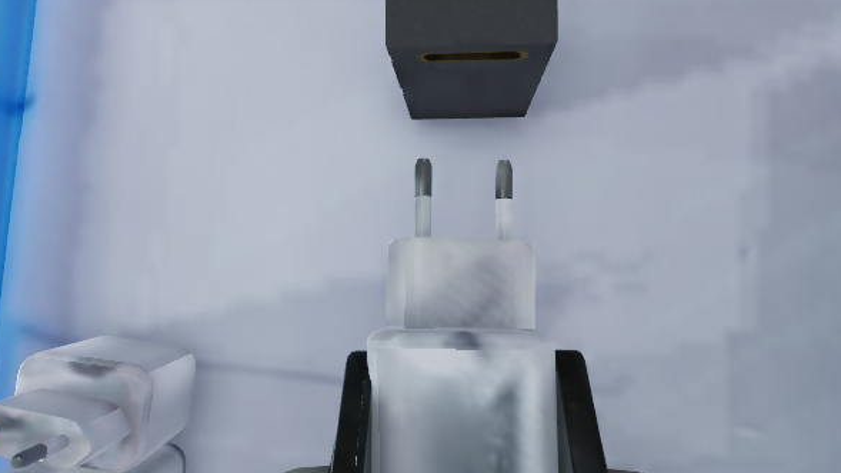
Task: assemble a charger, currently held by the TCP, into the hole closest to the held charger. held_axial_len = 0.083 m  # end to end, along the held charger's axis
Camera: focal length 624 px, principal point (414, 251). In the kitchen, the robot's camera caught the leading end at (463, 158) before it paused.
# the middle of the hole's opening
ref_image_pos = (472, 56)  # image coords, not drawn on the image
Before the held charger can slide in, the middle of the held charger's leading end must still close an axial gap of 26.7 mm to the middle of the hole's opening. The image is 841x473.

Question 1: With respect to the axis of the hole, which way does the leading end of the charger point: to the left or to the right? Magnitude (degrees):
1° right
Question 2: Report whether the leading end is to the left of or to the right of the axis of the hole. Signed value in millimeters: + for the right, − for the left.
-2.2
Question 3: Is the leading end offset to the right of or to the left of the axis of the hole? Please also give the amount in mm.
2.2 mm left
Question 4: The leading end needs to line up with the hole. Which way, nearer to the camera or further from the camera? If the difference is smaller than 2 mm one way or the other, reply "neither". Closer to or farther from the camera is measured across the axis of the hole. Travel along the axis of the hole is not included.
further
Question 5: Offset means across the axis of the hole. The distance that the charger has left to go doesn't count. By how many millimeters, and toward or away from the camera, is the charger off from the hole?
10.0 mm toward the camera.
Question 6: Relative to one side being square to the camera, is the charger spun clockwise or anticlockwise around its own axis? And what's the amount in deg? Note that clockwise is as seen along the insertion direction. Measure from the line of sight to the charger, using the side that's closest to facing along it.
6° clockwise
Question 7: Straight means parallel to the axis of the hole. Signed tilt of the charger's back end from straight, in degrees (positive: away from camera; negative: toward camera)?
-6°
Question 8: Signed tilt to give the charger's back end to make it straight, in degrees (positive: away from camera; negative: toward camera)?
+6°
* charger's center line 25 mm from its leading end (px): (463, 268)
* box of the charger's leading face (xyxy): [415, 155, 513, 161]
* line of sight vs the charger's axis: 75°
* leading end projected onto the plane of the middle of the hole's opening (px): (462, 42)
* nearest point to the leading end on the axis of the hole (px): (473, 165)
